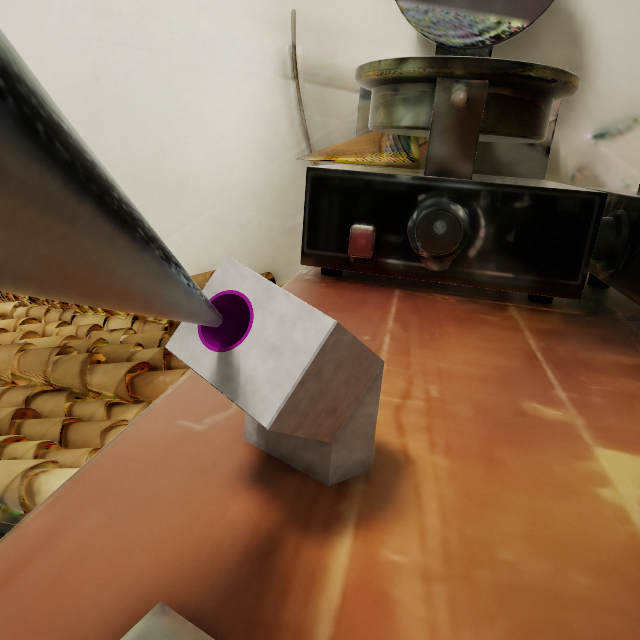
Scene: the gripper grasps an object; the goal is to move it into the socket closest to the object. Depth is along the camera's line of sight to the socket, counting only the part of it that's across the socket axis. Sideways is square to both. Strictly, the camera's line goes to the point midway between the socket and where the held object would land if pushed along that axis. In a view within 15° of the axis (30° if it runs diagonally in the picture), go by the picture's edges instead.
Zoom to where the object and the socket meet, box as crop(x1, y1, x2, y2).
crop(50, 230, 290, 470)
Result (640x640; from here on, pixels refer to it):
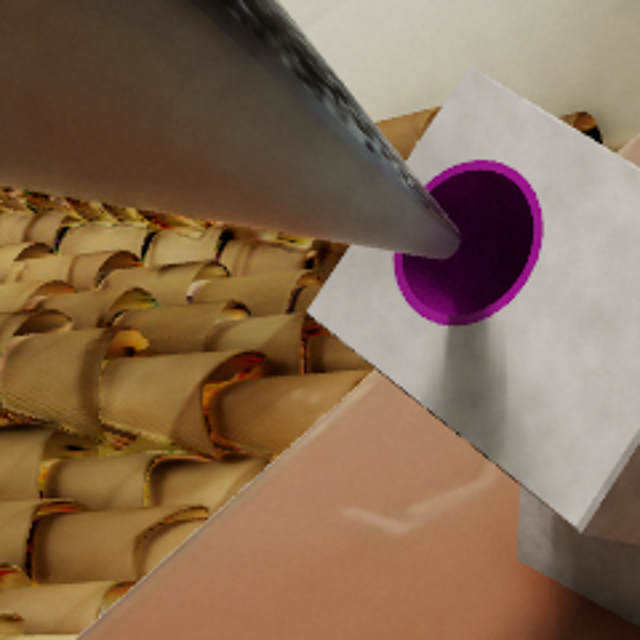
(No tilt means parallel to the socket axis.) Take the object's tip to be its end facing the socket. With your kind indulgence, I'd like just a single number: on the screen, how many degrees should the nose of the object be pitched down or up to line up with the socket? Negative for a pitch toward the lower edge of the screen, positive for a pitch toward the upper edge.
+2°
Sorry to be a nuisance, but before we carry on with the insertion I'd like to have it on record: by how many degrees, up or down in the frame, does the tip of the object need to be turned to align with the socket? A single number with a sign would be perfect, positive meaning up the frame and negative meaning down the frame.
+2°
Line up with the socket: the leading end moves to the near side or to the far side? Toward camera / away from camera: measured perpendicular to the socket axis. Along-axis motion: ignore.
Far side
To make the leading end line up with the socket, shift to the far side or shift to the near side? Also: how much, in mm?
Far side, 1.6 mm
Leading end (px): (454, 247)
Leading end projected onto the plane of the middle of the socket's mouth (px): (471, 256)
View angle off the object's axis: 37°
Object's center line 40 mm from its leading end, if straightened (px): (192, 112)
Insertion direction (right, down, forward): [0.37, 0.29, 0.88]
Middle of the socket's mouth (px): (466, 241)
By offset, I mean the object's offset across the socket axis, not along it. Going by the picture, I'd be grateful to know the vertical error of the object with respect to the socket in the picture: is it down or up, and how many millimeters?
Down, 1.3 mm
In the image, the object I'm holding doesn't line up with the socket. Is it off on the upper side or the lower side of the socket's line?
lower
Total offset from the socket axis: 2.1 mm
